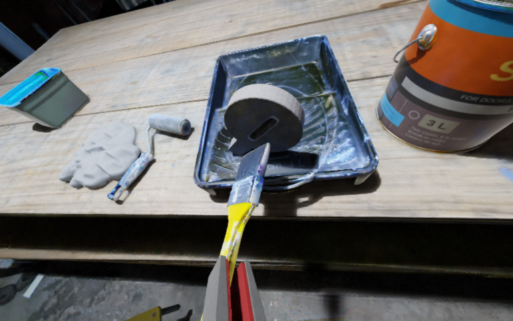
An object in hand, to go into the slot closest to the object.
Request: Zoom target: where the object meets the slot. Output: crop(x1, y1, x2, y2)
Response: crop(140, 50, 390, 300)
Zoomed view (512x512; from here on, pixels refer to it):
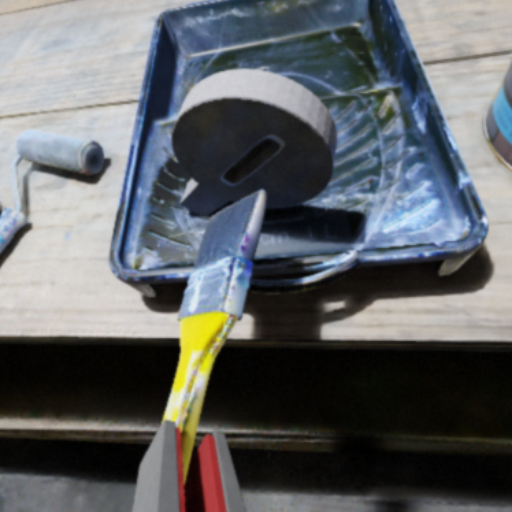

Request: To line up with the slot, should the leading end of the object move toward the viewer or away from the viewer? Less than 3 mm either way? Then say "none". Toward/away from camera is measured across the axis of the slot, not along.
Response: toward

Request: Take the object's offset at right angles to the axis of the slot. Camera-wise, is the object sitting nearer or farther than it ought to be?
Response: farther

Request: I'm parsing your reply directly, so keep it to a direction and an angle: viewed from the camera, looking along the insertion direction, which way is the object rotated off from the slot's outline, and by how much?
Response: clockwise 6.9°

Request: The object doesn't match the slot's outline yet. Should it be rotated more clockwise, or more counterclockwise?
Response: It should be rotated more counterclockwise.

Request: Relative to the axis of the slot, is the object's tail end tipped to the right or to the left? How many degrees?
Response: right, 1.1 deg

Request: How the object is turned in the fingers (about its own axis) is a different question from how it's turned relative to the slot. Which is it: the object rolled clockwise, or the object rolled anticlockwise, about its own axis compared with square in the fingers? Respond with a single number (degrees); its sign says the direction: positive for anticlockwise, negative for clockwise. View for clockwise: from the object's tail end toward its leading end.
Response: -11.0
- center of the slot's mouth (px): x=249, y=163
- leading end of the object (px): x=236, y=204
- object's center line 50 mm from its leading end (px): x=215, y=286
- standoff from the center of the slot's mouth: 24.1 mm
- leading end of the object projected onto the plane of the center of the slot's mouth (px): x=246, y=171
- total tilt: 1.8 deg
